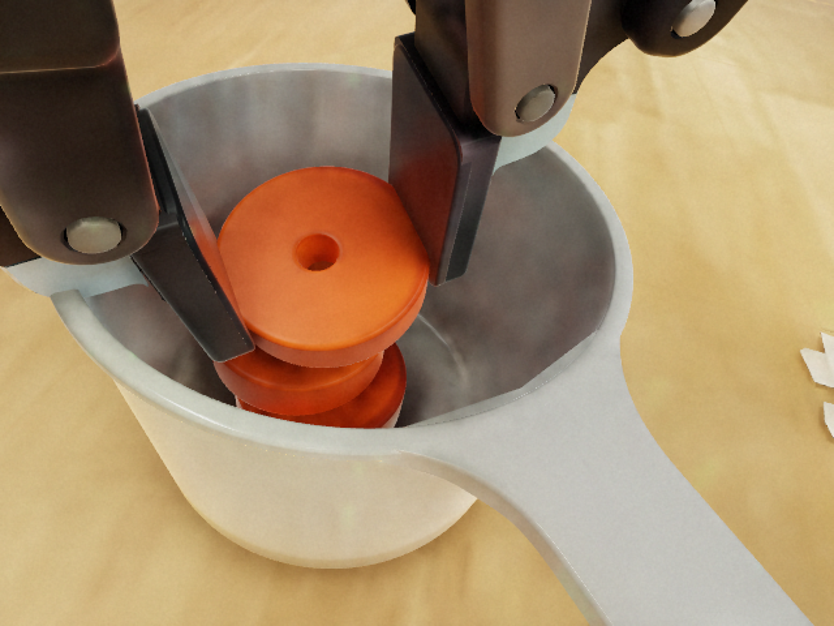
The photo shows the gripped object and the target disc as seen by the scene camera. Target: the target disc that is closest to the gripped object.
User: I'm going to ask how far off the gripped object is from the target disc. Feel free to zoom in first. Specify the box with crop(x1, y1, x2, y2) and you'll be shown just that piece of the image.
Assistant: crop(160, 170, 530, 540)
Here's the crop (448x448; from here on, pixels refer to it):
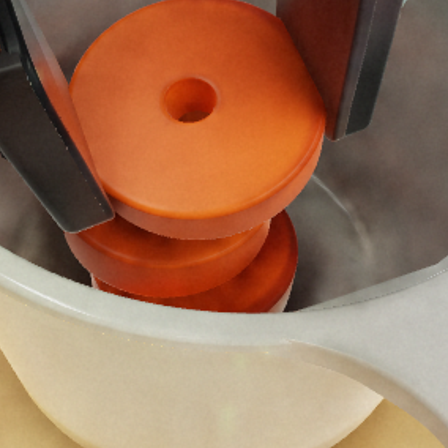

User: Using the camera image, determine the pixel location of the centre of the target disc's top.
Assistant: [169, 173]

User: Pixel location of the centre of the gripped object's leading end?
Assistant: [204, 129]

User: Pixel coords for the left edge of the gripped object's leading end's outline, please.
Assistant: [81, 130]

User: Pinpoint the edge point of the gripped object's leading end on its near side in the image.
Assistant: [206, 243]

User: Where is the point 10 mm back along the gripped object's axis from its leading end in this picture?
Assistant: [198, 96]

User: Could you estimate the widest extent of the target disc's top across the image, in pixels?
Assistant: 221 px

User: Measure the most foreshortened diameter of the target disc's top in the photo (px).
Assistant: 166 px

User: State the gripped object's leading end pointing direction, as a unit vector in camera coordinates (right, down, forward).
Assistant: [-0.06, 0.41, 0.91]

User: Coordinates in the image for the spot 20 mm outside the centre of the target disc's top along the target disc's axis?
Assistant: [170, 85]

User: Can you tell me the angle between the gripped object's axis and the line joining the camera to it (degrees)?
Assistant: 28°

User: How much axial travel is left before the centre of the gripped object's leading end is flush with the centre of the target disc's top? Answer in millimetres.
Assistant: 13.1 mm

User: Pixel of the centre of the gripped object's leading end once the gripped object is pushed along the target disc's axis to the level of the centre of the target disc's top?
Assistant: [200, 183]

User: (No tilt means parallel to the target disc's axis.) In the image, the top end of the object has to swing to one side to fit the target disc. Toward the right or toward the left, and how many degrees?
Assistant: Toward the right, 7°

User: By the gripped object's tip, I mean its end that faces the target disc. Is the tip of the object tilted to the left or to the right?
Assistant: The tip is tilted to the right.

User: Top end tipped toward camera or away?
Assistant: toward

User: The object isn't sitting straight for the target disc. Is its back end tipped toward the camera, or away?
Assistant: Toward

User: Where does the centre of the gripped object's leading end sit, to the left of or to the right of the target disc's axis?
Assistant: right

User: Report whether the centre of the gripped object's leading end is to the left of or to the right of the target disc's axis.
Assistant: right

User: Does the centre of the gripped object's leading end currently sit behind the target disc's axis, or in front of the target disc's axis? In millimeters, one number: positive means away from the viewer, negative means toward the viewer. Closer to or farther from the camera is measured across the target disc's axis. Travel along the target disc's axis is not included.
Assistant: -2.0

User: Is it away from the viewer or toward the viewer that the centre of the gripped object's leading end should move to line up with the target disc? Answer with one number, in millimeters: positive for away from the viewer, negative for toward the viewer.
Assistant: 2.0
